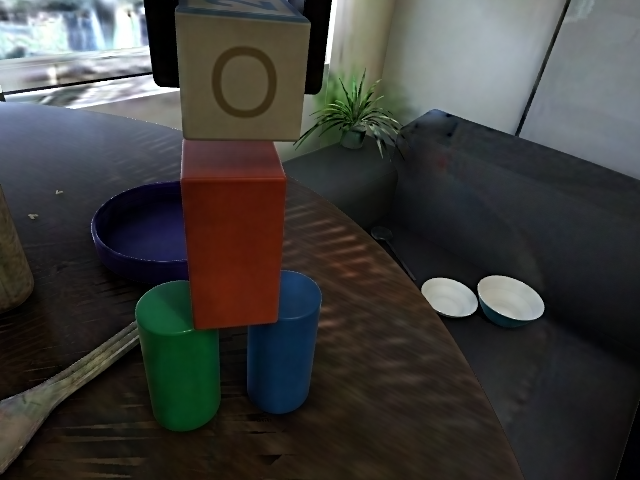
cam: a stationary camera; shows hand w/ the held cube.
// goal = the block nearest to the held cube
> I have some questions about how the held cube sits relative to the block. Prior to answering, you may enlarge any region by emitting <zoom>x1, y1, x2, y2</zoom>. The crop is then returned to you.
<zoom>110, 0, 370, 260</zoom>
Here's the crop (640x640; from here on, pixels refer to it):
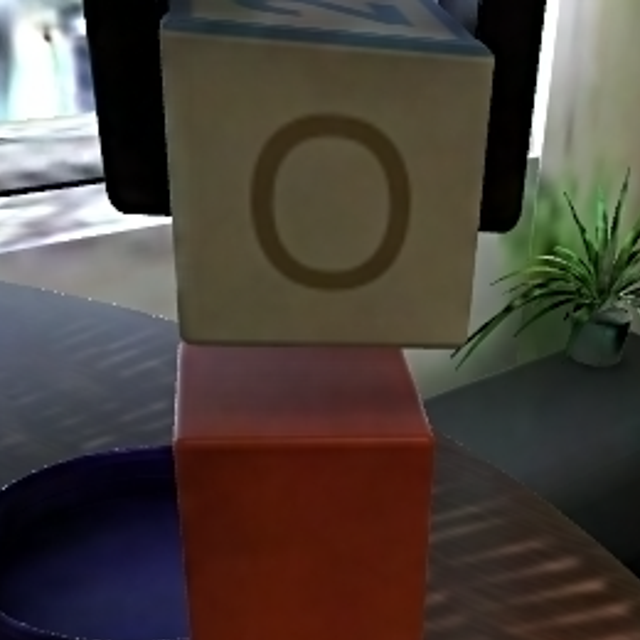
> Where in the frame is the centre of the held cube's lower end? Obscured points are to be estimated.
(316, 298)
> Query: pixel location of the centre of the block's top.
(300, 383)
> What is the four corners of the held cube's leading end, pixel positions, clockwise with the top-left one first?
(181, 250), (422, 258), (469, 353), (179, 350)
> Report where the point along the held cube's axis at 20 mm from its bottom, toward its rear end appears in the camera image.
(317, 117)
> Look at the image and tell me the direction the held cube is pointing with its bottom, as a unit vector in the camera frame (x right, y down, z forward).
[-0.11, 0.81, 0.57]
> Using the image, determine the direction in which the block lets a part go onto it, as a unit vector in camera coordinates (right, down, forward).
[-0.10, 0.81, 0.57]
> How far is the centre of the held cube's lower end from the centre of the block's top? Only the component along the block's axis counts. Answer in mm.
11.3 mm
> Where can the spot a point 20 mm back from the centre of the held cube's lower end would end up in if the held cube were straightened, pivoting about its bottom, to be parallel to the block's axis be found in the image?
(315, 117)
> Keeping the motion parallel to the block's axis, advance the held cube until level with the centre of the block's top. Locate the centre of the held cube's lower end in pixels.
(316, 387)
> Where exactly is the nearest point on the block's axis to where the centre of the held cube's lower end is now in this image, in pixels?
(298, 295)
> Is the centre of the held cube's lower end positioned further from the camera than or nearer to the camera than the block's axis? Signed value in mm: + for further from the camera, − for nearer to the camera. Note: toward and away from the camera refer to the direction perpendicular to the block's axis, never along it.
-0.9
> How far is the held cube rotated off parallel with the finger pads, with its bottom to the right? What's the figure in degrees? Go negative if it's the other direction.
0
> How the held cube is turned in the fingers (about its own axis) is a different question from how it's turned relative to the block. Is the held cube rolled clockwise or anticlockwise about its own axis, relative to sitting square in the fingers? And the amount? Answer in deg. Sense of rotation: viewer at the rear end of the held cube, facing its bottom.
1° anticlockwise
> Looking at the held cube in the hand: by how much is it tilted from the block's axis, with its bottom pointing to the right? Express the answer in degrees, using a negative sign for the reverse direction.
-1
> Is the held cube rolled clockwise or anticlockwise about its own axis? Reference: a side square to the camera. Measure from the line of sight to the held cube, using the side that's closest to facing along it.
Anticlockwise
